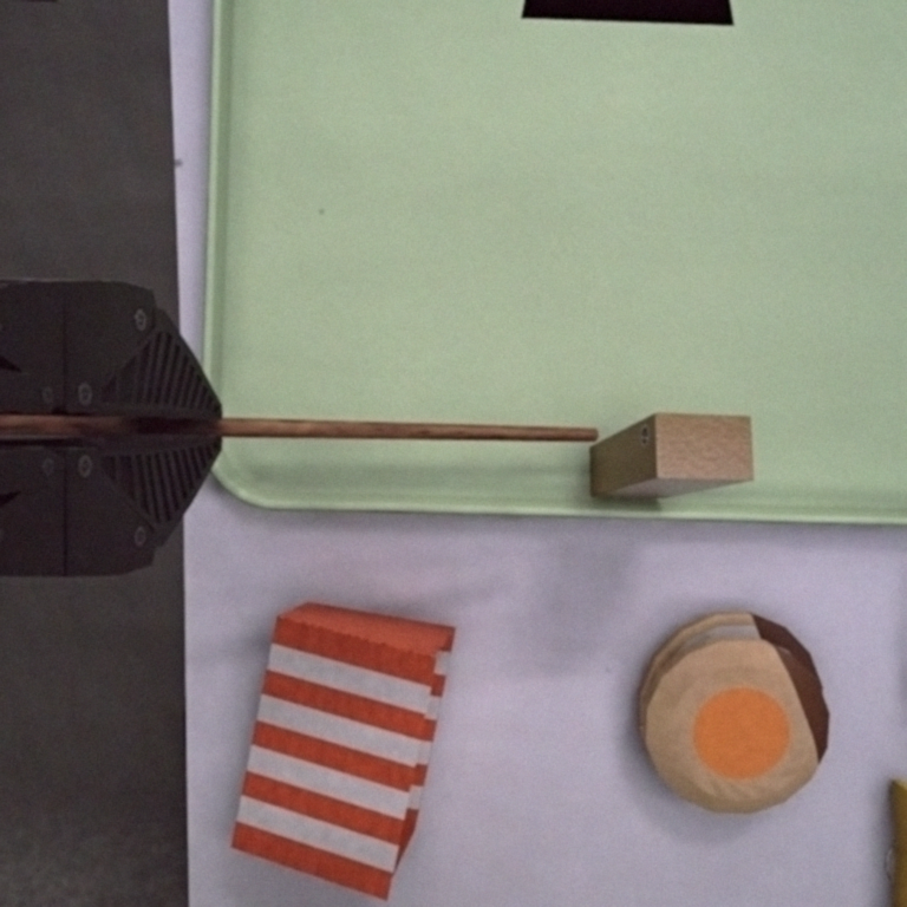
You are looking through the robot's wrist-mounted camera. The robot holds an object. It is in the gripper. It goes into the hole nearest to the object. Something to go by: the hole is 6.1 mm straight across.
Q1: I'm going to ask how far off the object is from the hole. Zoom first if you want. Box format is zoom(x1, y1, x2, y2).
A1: zoom(480, 330, 660, 510)
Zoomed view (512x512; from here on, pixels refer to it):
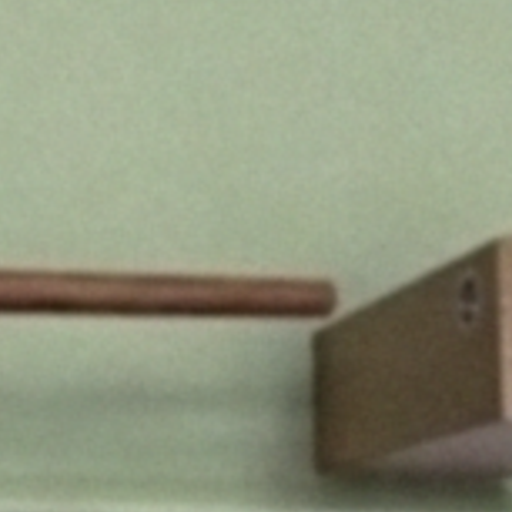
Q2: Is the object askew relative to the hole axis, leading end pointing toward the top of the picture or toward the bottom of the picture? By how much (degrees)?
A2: up, 1 degree
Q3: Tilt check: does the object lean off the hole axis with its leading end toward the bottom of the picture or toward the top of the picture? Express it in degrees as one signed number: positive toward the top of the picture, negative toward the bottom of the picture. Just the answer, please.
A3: 1
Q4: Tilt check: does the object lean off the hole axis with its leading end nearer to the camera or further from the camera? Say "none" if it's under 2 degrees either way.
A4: further
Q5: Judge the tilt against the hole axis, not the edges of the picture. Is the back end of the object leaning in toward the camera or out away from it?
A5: toward
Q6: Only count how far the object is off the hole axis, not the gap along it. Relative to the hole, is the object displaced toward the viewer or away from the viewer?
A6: Away from the viewer
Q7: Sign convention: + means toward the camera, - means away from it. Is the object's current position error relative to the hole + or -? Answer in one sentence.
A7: The error is -.
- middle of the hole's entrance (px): [467, 300]
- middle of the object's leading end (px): [330, 298]
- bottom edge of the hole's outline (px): [466, 325]
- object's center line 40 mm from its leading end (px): [34, 292]
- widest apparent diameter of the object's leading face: 41 px
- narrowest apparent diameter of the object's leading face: 20 px
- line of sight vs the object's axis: 61 degrees
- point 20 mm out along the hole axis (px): [309, 295]
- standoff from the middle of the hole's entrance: 14.7 mm
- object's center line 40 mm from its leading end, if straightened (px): [17, 287]
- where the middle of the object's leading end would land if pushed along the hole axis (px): [442, 302]
